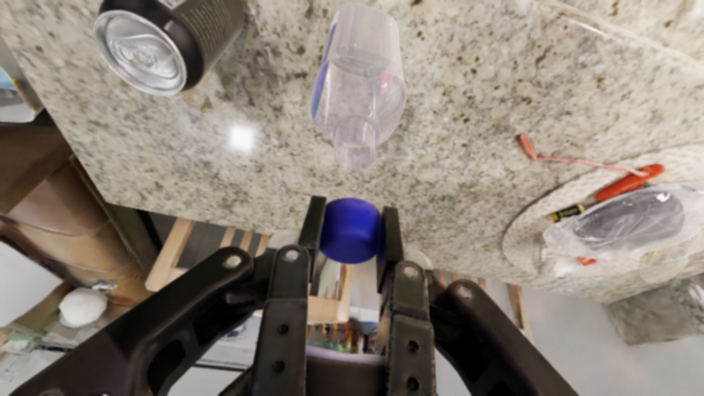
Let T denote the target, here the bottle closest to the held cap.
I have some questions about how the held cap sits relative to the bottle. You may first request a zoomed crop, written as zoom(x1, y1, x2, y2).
zoom(230, 90, 420, 280)
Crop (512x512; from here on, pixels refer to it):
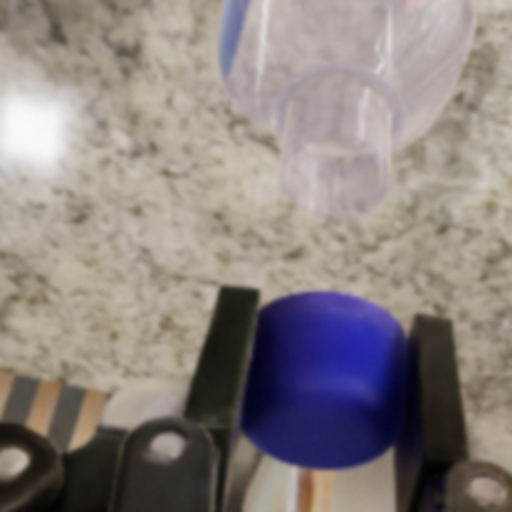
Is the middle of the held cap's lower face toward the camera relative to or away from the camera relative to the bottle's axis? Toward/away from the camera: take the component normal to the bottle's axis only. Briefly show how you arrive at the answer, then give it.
Leading end at [326, 343], bottle at [333, 179]
Gap along the axis ≈ 43.2 mm
Pushed straight on, it lands at [338, 189]
Its miss has a component of 10.1 px away from the camera
Scale that way ≈ 3.35 px/mm
Offset = 10.1 / 3.35 = 3.0 mm
So: away
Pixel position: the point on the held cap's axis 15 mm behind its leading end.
[320, 411]
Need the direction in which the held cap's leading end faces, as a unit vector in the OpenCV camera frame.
[0.08, -0.75, 0.65]
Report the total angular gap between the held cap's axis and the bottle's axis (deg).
1°
